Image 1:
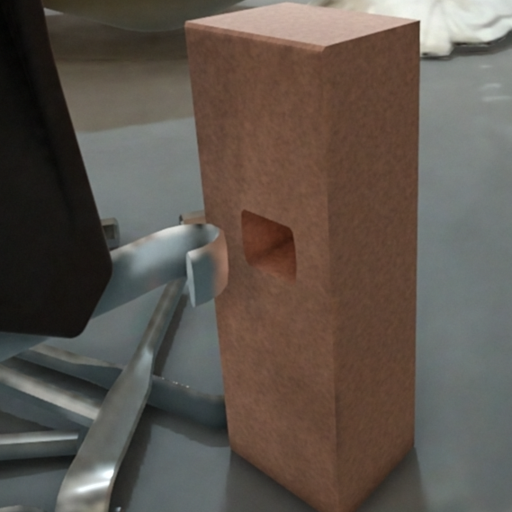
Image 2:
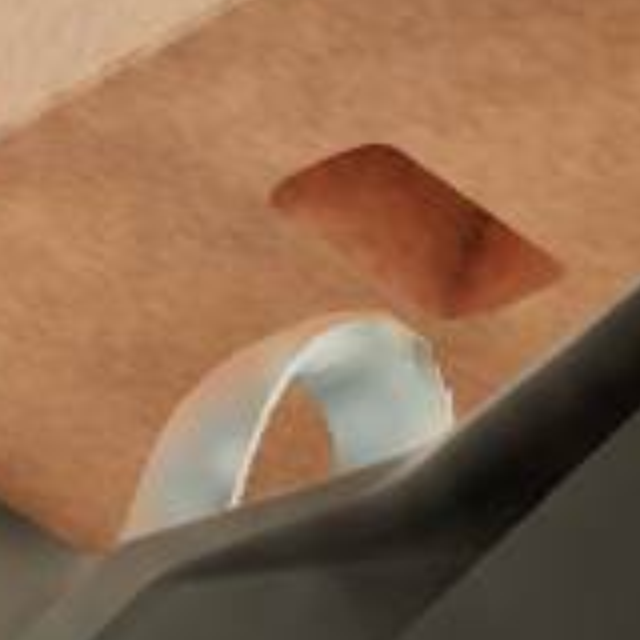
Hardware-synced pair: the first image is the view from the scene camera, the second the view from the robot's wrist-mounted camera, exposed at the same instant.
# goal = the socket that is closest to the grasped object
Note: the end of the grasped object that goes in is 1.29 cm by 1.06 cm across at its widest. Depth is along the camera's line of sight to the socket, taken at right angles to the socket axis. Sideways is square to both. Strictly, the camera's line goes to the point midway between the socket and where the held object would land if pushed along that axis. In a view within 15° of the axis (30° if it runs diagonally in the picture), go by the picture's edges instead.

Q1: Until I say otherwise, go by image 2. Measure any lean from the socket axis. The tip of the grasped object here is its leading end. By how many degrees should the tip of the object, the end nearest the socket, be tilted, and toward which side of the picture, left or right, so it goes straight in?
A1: 3° to the left
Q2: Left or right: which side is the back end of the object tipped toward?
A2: Left
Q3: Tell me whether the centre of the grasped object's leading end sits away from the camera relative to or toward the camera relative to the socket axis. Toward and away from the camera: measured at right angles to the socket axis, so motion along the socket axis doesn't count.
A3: toward
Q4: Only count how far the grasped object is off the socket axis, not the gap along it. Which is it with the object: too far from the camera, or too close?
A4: Too close to the camera, 3.5 mm.
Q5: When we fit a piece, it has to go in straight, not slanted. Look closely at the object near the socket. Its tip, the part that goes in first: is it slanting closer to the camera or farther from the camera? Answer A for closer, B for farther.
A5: B
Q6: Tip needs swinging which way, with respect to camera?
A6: Toward the camera.
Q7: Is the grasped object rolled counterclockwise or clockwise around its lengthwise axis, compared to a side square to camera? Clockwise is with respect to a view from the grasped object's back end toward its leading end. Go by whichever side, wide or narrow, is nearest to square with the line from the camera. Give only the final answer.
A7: clockwise
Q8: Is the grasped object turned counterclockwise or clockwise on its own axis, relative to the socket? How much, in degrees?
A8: counterclockwise, 1°
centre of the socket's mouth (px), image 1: (268, 246)
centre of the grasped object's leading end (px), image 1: (221, 250)
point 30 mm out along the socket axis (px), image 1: (130, 323)
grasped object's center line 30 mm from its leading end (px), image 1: (57, 322)
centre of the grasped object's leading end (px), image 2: (361, 343)
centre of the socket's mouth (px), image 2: (415, 234)
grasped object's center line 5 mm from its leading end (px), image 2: (327, 418)
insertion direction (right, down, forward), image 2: [0.33, -0.83, 0.45]
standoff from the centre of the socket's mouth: 9.3 mm
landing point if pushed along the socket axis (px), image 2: (415, 201)
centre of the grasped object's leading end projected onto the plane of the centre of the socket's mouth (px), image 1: (259, 230)
